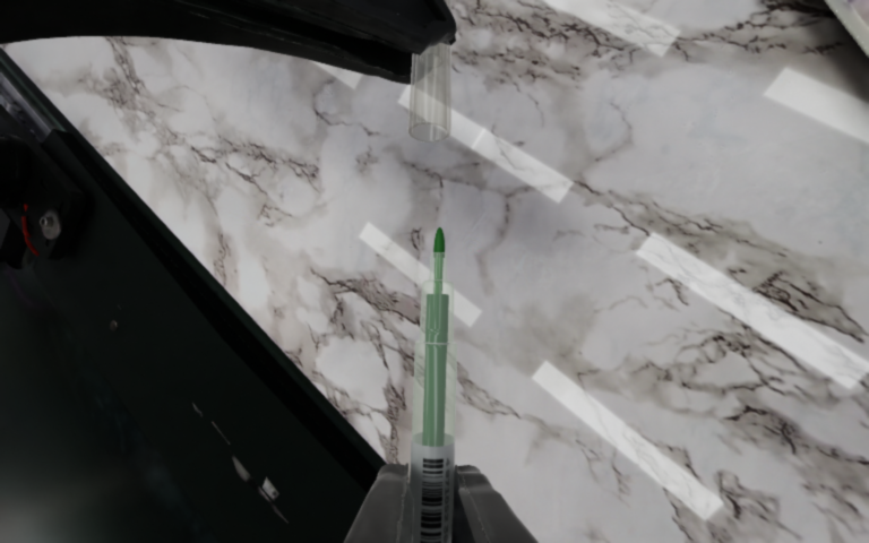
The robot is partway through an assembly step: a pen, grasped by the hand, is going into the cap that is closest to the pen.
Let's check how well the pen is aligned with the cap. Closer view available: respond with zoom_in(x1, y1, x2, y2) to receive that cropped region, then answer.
zoom_in(280, 100, 570, 390)
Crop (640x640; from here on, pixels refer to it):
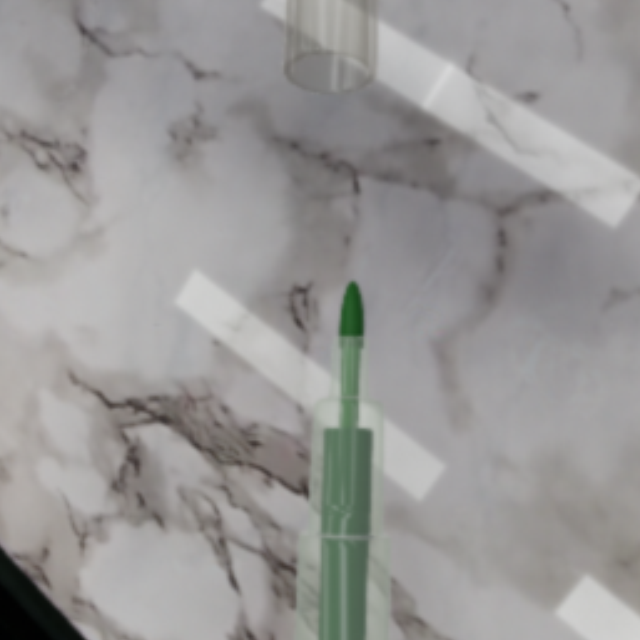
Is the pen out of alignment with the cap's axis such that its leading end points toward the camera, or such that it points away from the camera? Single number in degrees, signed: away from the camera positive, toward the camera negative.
-1
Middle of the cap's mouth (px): (329, 73)
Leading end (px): (353, 280)
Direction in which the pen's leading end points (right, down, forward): [0.03, -0.99, 0.10]
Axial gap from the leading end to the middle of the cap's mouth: 23.2 mm
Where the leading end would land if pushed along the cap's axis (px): (358, 75)
